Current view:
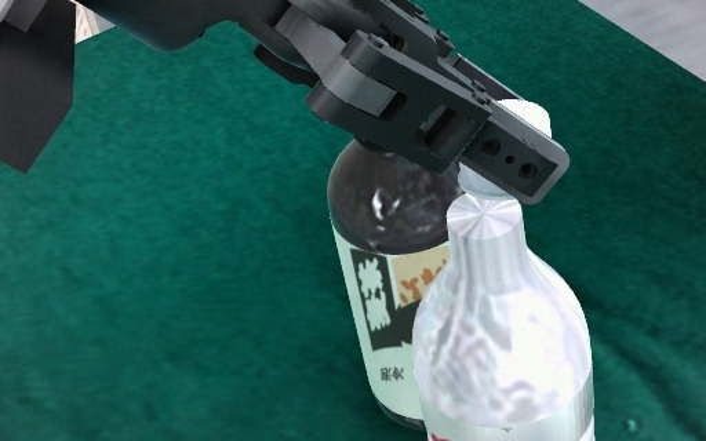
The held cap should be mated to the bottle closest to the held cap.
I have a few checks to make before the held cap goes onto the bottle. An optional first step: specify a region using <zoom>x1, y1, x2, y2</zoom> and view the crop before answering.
<zoom>390, 50, 610, 270</zoom>
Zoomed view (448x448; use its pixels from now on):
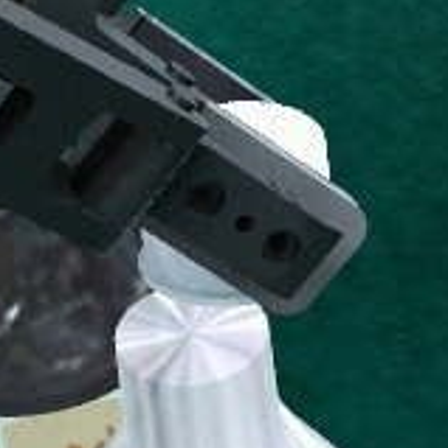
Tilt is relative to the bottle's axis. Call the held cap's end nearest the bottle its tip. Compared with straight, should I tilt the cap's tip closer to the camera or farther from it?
Farther from the camera.
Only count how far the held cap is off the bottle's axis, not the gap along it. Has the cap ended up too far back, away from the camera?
Yes
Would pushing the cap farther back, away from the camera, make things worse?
Yes
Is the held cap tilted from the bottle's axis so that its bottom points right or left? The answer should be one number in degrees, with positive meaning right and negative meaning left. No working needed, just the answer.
1
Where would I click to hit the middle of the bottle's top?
[191, 332]
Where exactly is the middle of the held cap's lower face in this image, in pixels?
[241, 255]
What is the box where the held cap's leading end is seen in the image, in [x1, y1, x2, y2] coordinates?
[139, 207, 344, 306]
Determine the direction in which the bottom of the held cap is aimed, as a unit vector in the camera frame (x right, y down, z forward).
[0.16, 0.86, 0.49]
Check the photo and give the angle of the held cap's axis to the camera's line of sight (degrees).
61°
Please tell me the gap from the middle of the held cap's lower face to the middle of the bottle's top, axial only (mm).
8.4 mm
